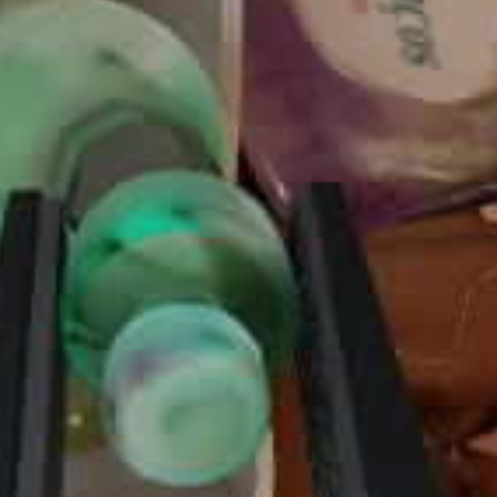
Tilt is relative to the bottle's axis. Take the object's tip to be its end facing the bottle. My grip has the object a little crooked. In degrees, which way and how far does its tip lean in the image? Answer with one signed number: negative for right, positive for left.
-17°
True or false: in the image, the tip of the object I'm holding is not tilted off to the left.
True
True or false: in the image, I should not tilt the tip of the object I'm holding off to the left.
False
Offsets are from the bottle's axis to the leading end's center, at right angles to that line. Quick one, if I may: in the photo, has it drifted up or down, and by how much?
Down, 9 mm
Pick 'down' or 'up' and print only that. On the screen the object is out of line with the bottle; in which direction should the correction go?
up
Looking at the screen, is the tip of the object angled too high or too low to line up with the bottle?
Too high
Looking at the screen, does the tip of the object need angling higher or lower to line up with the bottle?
Lower
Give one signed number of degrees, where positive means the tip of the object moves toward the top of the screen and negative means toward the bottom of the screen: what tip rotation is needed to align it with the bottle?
-3
